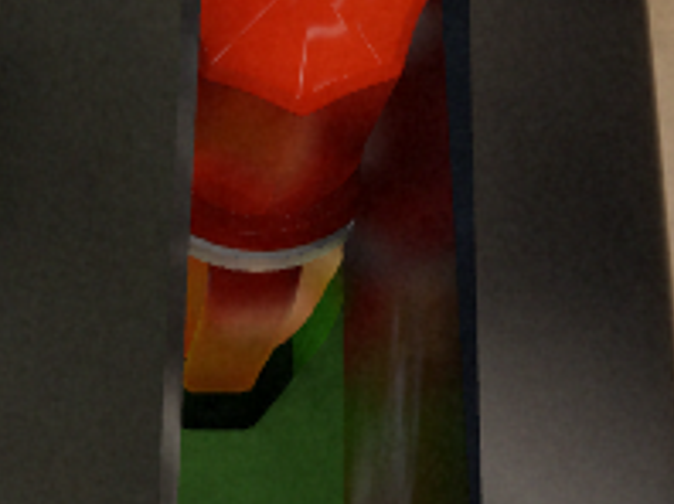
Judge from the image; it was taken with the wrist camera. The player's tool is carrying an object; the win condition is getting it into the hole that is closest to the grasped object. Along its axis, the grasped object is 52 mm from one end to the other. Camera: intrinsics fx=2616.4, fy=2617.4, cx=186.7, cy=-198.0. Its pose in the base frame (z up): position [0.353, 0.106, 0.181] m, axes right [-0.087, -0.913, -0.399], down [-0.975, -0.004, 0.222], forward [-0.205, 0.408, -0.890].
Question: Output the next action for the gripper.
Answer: It's lined up and straight, so guide it straight in.

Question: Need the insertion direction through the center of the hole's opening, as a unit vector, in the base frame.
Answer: [-0.53, 0.42, -0.73]

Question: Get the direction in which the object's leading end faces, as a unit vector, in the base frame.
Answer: [-0.51, 0.42, -0.75]

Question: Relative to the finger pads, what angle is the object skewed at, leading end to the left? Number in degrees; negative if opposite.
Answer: -2
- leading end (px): (216, 264)
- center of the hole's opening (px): (214, 279)
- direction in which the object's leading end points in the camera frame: [-0.04, 0.33, 0.94]
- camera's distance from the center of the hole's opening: 13.6 cm
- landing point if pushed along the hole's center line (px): (212, 275)
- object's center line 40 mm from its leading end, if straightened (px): (282, 51)
